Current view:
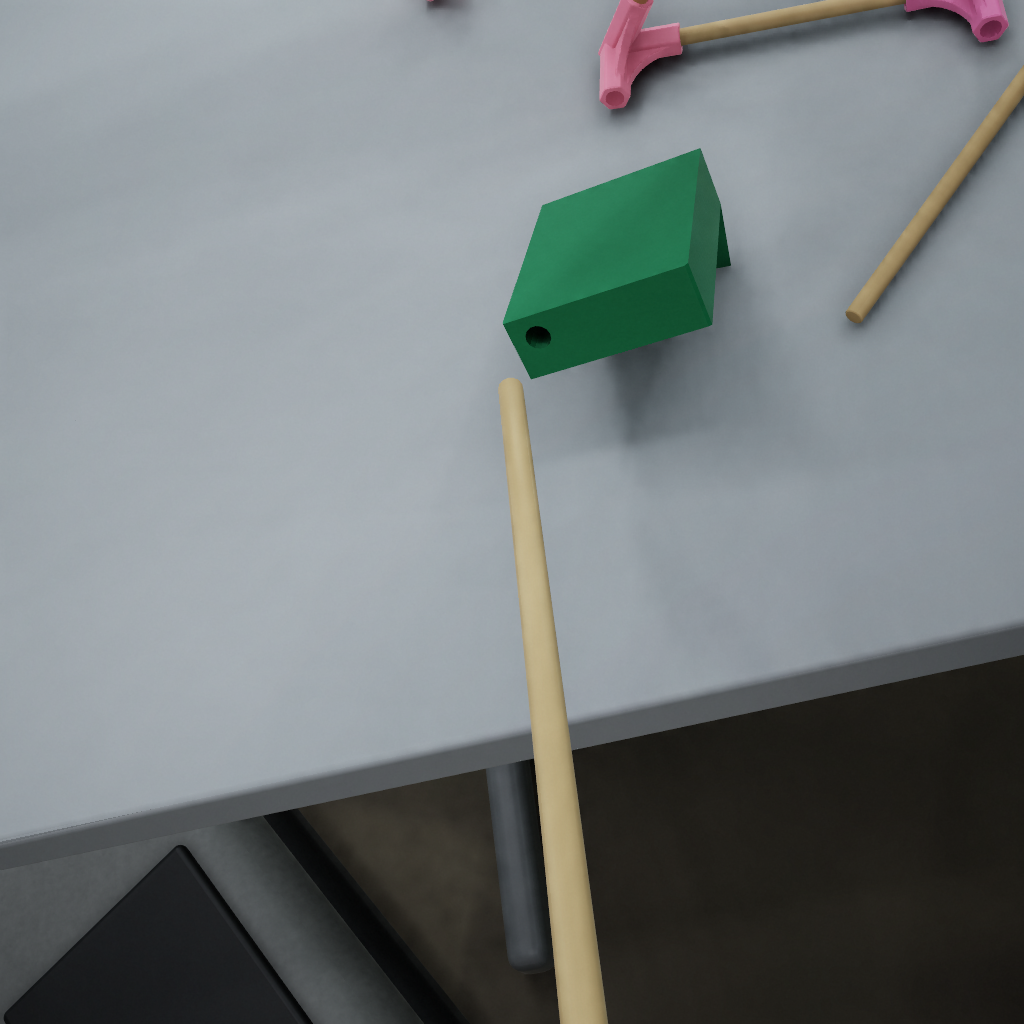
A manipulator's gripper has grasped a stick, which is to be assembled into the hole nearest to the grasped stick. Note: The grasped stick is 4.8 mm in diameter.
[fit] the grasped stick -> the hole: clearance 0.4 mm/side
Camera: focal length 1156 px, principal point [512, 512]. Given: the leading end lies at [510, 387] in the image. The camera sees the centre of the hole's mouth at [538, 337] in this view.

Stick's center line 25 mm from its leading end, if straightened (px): [486, 467]
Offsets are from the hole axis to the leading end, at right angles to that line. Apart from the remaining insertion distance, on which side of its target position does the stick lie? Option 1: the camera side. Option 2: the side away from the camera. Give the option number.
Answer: 1
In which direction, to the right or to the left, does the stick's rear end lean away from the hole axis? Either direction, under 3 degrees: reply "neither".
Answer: Right
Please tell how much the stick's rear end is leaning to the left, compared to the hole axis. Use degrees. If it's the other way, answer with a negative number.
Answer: -11.6
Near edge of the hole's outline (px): [541, 326]
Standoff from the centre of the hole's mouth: 32.3 mm
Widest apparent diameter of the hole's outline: 26 px
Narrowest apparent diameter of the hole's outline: 22 px
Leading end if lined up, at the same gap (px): [513, 424]
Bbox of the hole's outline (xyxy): [525, 326, 551, 348]
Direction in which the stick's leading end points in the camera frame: [-0.06, -0.59, 0.81]
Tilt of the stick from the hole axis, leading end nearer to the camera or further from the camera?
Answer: Further
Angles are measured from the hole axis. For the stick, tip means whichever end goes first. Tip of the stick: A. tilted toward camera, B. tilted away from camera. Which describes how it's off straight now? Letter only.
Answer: B
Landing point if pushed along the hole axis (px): [536, 302]
